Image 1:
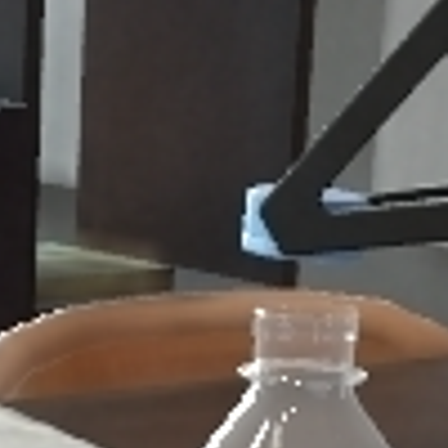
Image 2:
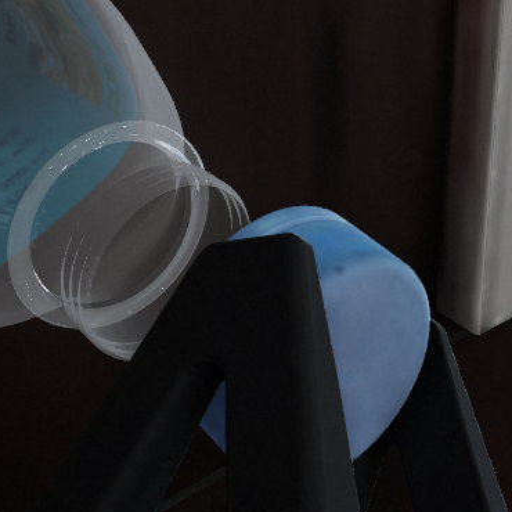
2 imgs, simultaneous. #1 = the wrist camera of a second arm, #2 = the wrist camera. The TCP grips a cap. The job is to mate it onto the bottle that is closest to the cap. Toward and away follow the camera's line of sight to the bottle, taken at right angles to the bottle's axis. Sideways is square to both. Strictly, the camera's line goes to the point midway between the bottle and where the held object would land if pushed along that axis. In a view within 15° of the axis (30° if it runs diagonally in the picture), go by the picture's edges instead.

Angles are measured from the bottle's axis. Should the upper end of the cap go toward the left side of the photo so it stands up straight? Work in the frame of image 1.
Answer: Yes

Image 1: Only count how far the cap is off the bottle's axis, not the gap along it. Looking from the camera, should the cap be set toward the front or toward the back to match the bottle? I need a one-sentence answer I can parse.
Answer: It should be set toward the front.

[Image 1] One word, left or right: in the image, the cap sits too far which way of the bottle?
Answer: left

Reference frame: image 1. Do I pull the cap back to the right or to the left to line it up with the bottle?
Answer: right

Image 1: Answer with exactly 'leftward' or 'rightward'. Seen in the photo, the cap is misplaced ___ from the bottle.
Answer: leftward
